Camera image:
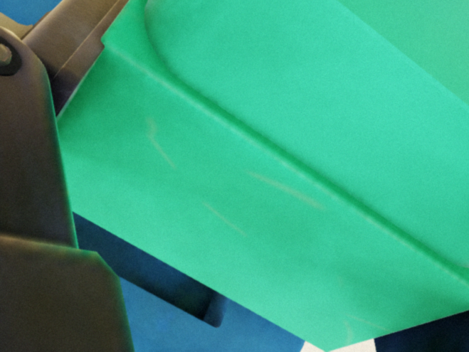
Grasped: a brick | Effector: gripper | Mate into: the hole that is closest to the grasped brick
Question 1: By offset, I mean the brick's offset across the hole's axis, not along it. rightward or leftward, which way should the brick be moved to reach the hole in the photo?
leftward

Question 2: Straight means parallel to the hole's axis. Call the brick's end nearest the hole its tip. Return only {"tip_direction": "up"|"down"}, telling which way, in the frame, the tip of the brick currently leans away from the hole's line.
{"tip_direction": "down"}

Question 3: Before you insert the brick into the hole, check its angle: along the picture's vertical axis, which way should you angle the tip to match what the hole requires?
Up

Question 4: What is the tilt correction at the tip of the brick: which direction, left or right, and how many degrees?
Right, 2°

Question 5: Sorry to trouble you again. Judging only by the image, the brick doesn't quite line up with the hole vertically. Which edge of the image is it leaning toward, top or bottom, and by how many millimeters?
Bottom, 8.3 mm

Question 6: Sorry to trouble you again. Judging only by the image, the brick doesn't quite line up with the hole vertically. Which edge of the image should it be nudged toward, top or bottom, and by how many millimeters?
Top, 8.3 mm
